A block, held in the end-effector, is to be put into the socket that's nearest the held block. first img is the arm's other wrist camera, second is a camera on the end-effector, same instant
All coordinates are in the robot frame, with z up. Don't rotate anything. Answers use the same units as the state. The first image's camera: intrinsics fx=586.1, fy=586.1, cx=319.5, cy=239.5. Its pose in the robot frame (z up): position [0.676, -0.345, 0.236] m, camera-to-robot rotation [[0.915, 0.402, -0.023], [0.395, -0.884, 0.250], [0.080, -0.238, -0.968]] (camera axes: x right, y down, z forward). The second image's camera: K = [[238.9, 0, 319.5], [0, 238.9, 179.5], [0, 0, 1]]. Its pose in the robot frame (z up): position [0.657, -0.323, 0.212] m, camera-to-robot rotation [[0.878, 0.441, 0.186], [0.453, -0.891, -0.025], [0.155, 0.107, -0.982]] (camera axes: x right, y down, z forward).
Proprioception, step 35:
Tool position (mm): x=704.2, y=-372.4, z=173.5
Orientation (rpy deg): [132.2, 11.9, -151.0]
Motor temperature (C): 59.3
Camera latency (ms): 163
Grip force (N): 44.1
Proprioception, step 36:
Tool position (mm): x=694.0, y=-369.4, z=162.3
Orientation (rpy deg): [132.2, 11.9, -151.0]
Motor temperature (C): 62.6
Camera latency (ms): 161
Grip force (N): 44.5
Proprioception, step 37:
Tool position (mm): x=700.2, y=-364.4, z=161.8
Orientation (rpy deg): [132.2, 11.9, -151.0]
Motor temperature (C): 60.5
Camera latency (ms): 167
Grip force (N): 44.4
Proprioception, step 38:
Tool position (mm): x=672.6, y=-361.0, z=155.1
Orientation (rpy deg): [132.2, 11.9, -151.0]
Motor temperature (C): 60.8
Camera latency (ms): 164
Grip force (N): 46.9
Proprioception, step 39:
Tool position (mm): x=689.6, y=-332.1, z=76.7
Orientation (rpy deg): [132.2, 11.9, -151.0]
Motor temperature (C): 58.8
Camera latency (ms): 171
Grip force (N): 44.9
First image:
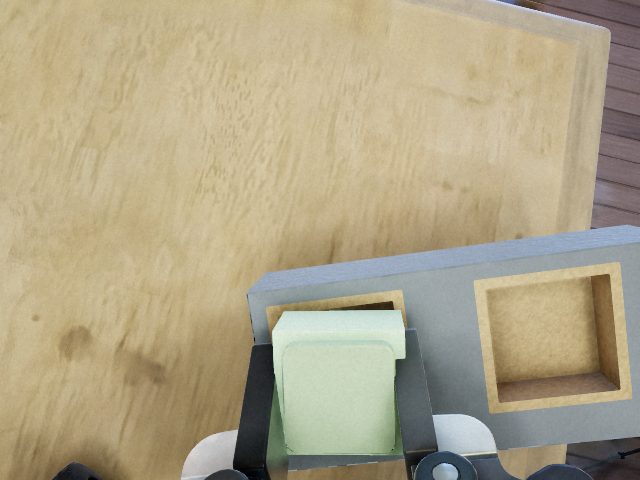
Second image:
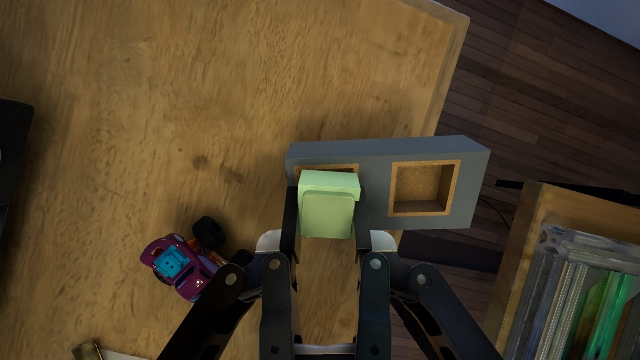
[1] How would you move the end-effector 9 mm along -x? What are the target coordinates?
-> x=680.6, y=-332.1, z=76.7
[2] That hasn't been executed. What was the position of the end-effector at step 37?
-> x=700.2, y=-364.4, z=161.8
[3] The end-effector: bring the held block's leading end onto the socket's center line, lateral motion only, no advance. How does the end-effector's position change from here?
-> x=-0.1, y=-0.3, z=-0.1
